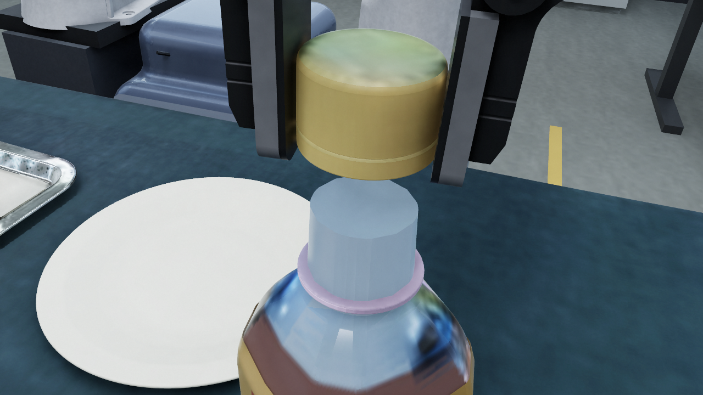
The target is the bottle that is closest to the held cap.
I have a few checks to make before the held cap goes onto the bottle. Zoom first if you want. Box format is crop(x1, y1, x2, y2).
crop(150, 0, 490, 340)
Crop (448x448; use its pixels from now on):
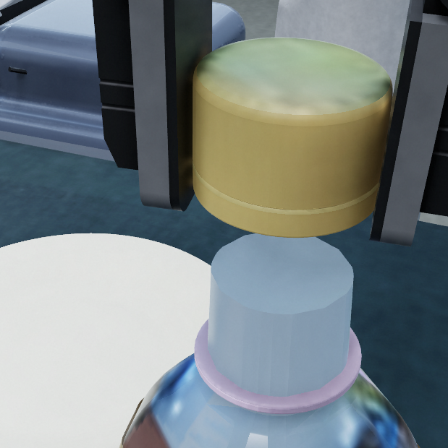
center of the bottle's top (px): (282, 269)
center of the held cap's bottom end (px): (286, 186)
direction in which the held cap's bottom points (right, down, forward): [-0.05, 0.81, 0.59]
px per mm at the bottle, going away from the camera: 3.1
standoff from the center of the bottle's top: 19.2 mm
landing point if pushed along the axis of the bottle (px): (280, 275)
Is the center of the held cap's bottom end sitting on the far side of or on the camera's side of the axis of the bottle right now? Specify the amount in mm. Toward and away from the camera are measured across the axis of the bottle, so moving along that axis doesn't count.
camera's side, 2.1 mm
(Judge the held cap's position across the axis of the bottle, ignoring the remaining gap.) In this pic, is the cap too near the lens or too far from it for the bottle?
Too near
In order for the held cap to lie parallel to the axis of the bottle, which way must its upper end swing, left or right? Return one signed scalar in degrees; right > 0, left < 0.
0
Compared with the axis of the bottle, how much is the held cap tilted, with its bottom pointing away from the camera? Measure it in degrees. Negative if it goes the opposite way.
1
